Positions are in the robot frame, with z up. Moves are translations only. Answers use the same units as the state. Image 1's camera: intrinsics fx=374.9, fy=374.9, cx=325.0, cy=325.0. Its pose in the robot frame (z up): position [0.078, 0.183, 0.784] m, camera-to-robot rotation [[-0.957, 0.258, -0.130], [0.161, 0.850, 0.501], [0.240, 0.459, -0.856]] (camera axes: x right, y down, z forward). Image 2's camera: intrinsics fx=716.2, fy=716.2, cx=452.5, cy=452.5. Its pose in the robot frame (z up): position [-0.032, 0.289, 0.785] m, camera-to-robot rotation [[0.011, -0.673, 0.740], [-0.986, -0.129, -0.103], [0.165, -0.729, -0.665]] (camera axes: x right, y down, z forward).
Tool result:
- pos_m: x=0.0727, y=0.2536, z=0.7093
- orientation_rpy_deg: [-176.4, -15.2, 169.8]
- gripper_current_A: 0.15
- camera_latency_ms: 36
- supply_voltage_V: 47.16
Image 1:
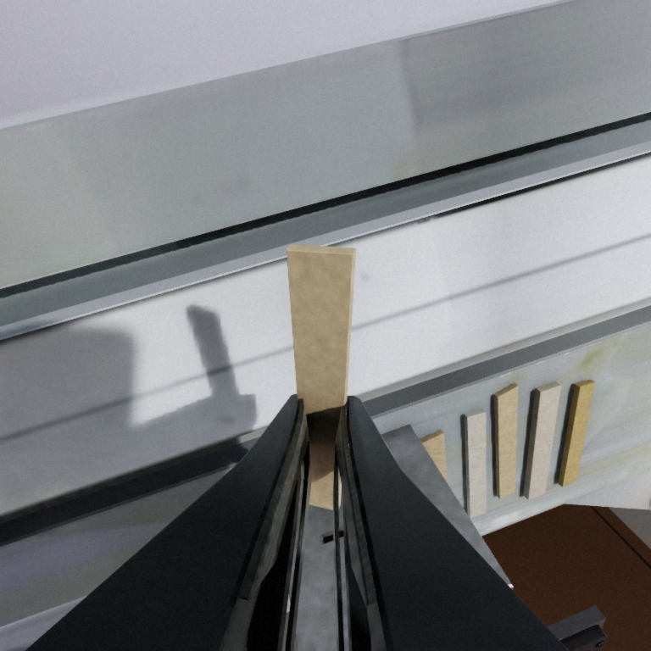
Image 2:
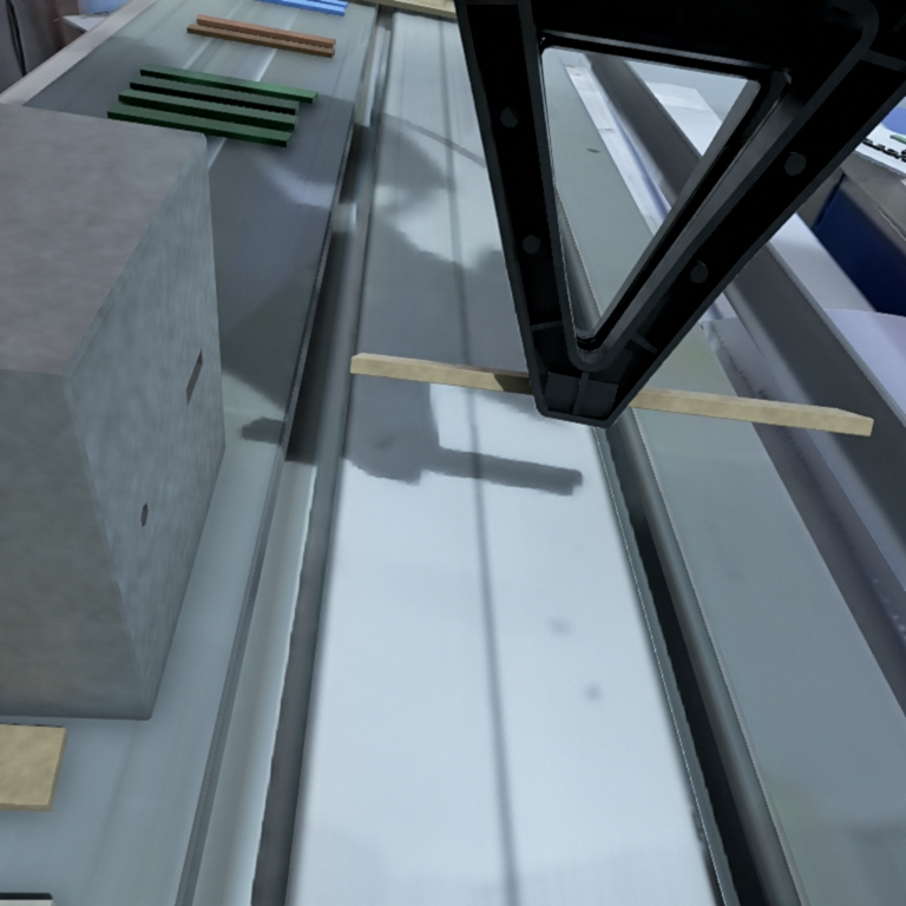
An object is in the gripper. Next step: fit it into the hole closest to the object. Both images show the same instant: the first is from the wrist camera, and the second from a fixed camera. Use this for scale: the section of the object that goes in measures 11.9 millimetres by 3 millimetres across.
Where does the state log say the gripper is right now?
x=0.0727, y=0.2536, z=0.7093

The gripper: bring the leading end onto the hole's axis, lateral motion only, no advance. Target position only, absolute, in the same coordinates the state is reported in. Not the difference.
x=0.0717, y=0.2535, z=0.7029
